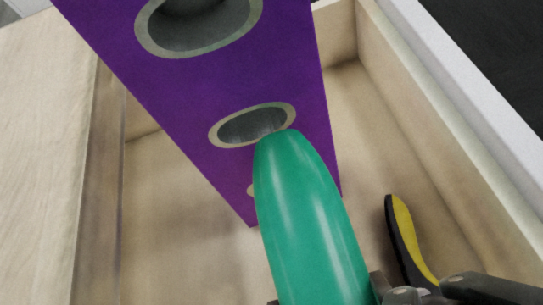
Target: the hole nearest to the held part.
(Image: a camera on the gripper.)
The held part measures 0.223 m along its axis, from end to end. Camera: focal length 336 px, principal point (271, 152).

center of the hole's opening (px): (252, 126)
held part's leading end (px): (276, 135)
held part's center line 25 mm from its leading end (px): (287, 173)
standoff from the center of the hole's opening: 10.4 mm
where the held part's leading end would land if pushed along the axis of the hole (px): (272, 122)
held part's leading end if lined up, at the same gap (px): (255, 139)
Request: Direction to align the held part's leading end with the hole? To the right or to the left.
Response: left
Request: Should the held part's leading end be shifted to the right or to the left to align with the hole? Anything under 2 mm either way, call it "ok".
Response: left
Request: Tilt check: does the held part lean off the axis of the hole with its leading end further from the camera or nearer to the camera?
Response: nearer
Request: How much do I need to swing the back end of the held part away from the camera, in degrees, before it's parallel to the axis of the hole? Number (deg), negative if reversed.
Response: -10
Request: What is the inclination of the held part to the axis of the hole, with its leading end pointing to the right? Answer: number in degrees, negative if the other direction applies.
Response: 0
